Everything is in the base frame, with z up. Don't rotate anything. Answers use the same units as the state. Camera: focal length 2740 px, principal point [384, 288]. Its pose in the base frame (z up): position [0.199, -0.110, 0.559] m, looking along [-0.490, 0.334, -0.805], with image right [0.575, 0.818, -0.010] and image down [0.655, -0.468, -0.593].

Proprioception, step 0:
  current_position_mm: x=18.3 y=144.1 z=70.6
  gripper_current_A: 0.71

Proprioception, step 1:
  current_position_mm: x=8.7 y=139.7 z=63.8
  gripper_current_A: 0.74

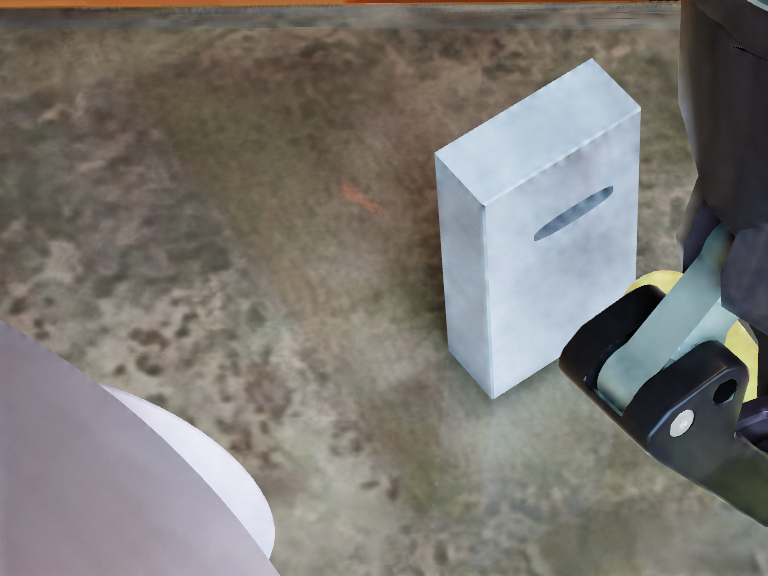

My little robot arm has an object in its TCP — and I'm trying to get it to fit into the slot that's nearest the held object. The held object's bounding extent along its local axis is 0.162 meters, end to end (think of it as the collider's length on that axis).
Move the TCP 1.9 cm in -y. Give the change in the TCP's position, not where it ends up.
x=0.0 y=-19.0 z=0.0
